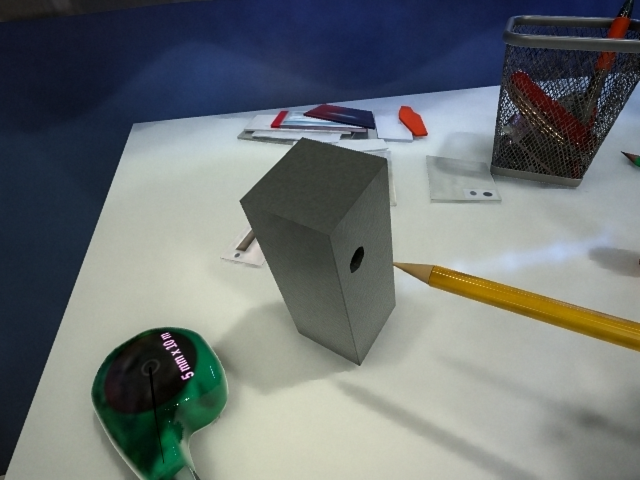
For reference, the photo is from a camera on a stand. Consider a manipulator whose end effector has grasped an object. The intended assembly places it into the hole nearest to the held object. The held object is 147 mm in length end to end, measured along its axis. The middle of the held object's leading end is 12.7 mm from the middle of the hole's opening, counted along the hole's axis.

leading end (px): (392, 263)
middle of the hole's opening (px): (357, 259)
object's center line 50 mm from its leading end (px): (555, 312)
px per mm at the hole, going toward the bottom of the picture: 2.8
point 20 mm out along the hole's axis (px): (408, 280)
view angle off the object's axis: 73 deg
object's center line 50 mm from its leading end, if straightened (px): (550, 324)
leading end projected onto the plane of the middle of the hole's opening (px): (360, 251)

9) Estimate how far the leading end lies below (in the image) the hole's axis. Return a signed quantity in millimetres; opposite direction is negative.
-3

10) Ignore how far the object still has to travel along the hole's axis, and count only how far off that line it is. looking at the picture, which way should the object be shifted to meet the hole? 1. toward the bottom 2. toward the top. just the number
1

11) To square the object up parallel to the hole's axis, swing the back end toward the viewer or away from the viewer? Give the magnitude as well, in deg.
toward, 1 deg
